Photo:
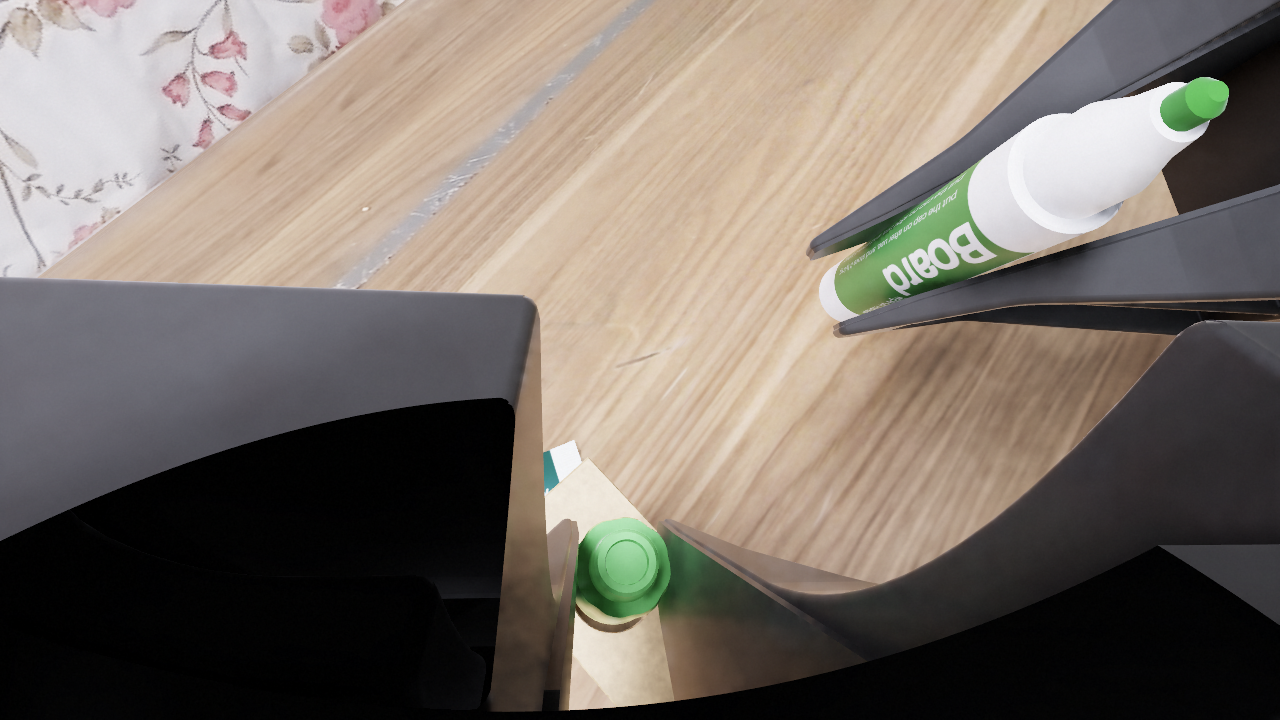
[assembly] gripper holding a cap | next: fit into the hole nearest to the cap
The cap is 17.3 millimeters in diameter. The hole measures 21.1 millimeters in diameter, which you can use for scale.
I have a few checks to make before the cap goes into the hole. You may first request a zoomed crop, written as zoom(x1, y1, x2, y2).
zoom(540, 500, 690, 650)
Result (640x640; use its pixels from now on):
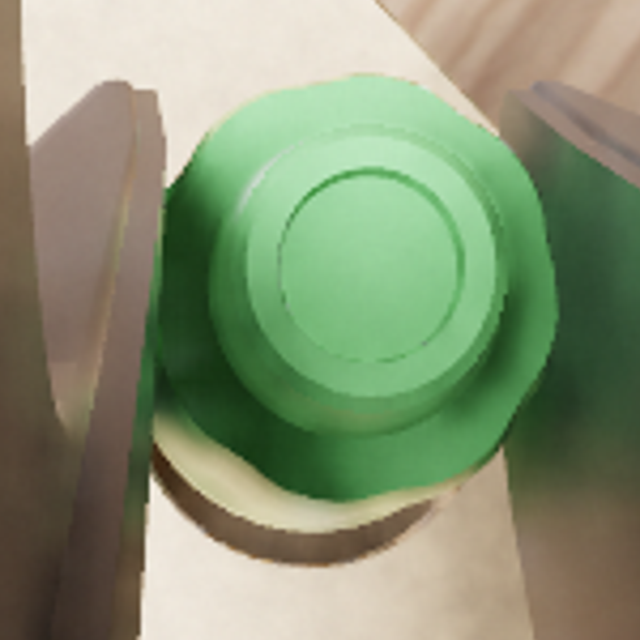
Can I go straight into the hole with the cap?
No. Tilt the cap's back end 4 deg left, pivoting on its leading end. Then push it straight in.
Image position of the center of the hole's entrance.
(311, 365)
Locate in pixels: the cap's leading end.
(314, 330)
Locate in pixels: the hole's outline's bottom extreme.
(308, 568)
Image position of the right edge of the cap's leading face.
(500, 332)
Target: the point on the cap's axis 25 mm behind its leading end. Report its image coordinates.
(365, 270)
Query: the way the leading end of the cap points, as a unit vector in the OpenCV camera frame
[-0.11, 0.39, 0.92]
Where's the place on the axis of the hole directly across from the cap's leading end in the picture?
(319, 331)
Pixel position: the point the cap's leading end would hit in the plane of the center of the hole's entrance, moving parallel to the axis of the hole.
(306, 365)
